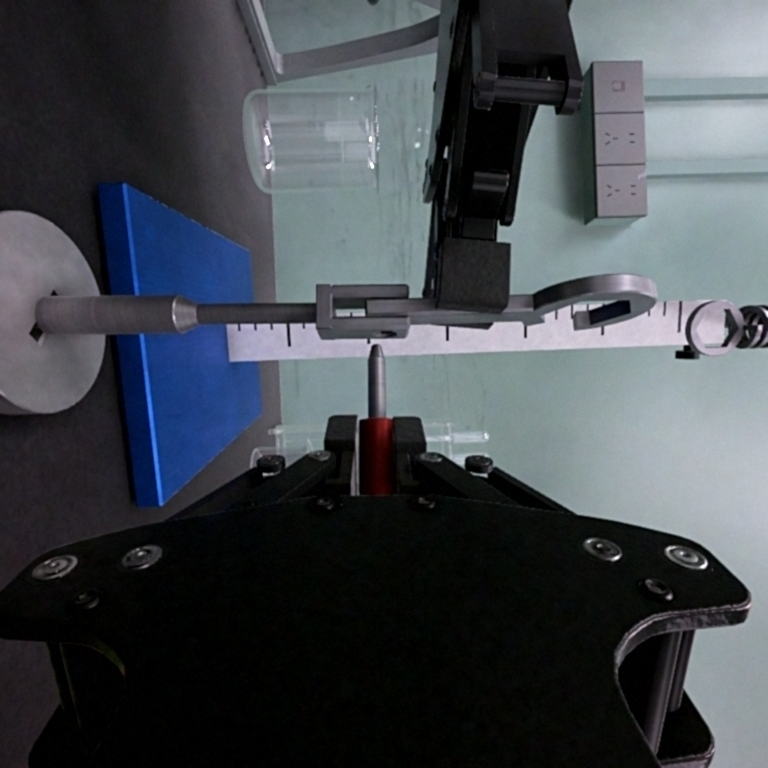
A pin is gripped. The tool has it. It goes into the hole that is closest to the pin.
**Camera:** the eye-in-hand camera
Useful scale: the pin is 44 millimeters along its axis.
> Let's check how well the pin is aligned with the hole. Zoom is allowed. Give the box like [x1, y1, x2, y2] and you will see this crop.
[310, 310, 450, 450]
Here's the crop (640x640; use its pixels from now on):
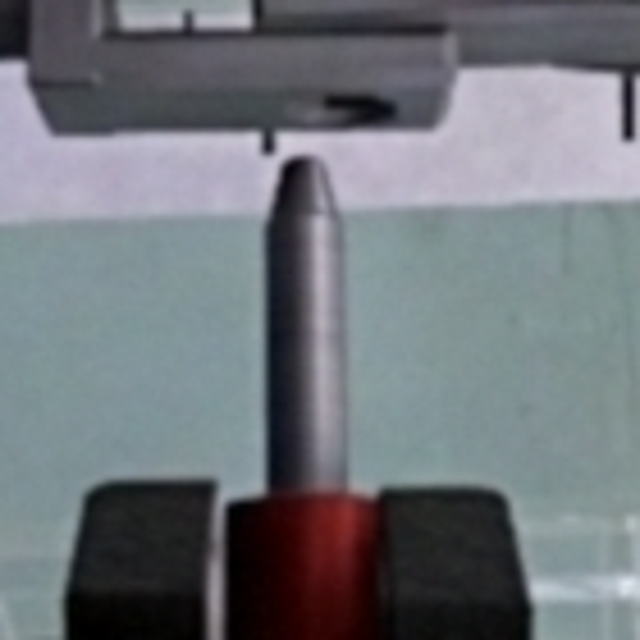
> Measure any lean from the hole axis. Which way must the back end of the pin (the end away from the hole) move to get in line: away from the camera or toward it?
Away from the camera
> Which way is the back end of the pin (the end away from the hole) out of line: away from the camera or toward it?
Toward it
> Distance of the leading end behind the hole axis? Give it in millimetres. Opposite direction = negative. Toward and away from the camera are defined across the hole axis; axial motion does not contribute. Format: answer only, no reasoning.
0
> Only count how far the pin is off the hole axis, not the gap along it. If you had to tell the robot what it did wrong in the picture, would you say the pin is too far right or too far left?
I'd say it's too far left.
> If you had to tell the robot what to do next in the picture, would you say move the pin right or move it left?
I'd say move it right.
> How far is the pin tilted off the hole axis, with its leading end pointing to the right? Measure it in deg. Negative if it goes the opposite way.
0
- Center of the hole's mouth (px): [342, 108]
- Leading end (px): [302, 159]
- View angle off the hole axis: 74 degrees
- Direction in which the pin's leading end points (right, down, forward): [-0.02, -0.97, 0.24]
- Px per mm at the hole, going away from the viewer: 4.6
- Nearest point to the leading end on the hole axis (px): [343, 159]
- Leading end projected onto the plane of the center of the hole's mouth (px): [302, 108]
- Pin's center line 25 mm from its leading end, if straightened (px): [307, 562]
